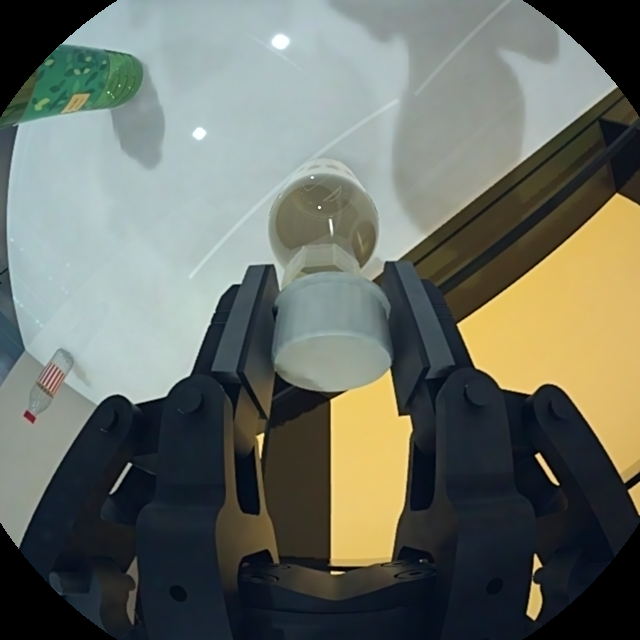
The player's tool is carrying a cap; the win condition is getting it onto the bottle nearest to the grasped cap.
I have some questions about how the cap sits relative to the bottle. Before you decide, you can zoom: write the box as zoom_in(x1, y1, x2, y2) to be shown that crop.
zoom_in(240, 230, 400, 390)
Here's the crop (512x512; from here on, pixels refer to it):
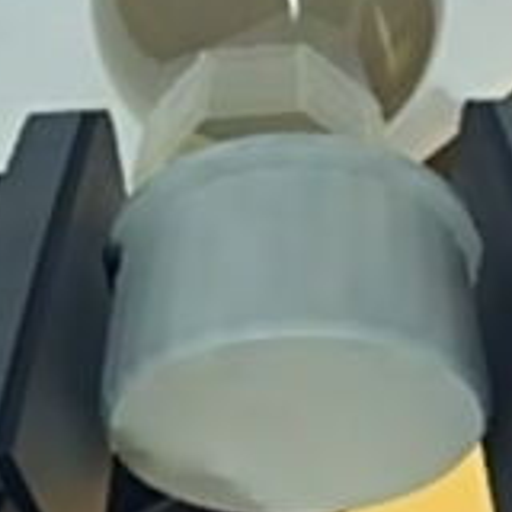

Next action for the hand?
Tilt the cap's rear end 11.1 deg toward the viewer, pivoting on its leading end. Move the cap 2.5 mm to the left. Then push it straight on.
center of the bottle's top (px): [264, 215]
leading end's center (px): [292, 278]
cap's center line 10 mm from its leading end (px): [295, 375]
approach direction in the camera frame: [0.02, -0.64, 0.77]
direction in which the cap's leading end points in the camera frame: [0.00, -0.78, 0.63]
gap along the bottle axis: 9.9 mm
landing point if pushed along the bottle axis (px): [290, 213]
